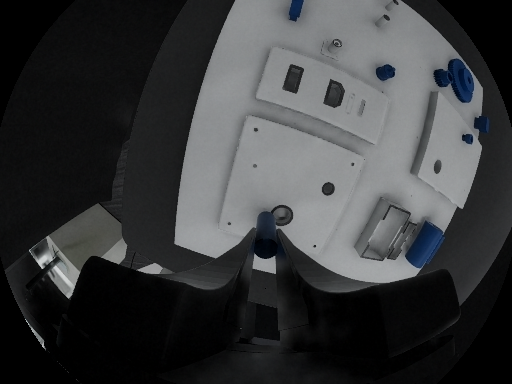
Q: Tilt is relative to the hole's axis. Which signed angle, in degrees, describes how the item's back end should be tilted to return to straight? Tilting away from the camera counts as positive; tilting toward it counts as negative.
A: +5°
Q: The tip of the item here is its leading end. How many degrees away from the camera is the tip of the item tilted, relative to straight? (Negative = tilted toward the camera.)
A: 5°
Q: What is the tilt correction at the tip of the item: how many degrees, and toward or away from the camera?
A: 5° toward the camera
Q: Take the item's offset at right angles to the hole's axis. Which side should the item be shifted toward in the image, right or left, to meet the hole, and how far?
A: Right, 14.5 mm
